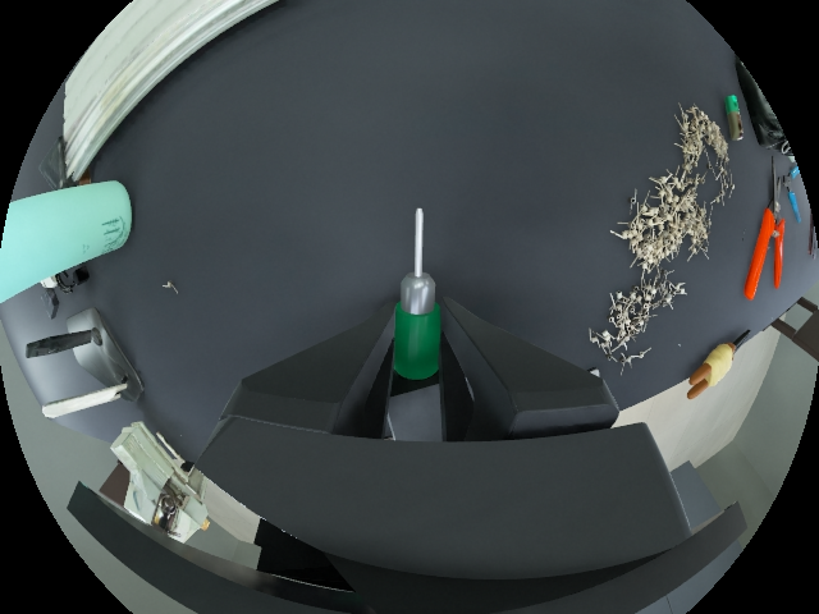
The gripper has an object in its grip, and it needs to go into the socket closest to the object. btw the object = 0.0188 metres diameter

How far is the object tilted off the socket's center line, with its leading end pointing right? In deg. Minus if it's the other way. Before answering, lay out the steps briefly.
Leading end at [416, 366]
50 mm back along its center line: [418, 244]
If it were straight, that would be at [397, 244]
The difference has a component of 21.1 px right
At about 2.97 px/mm, that's 21.1 / 2.97 = 7.1 mm
Its tail end leans asin(7.1 / 50) = 8° that way, so its leading end points left
So: -8
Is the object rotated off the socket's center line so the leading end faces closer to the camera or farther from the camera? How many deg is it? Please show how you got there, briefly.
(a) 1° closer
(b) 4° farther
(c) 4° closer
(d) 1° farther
If it were straight, the object would be seen about 56° from end-on
It's seen about 52° from end-on
Its tail end leans 56 - 52 = 4° closer to the camera, so its leading end points farther from the camera
So: b
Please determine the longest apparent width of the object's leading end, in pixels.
46
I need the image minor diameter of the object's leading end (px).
28
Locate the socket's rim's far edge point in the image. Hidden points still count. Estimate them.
[415, 354]
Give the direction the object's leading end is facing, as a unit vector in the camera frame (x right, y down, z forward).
[-0.01, 0.90, 0.43]
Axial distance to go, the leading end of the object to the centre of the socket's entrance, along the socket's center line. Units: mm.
1.4 mm
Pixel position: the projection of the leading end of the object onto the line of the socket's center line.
[417, 363]
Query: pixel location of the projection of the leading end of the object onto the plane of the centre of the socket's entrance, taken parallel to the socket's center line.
[416, 369]
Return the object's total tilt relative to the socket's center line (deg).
9
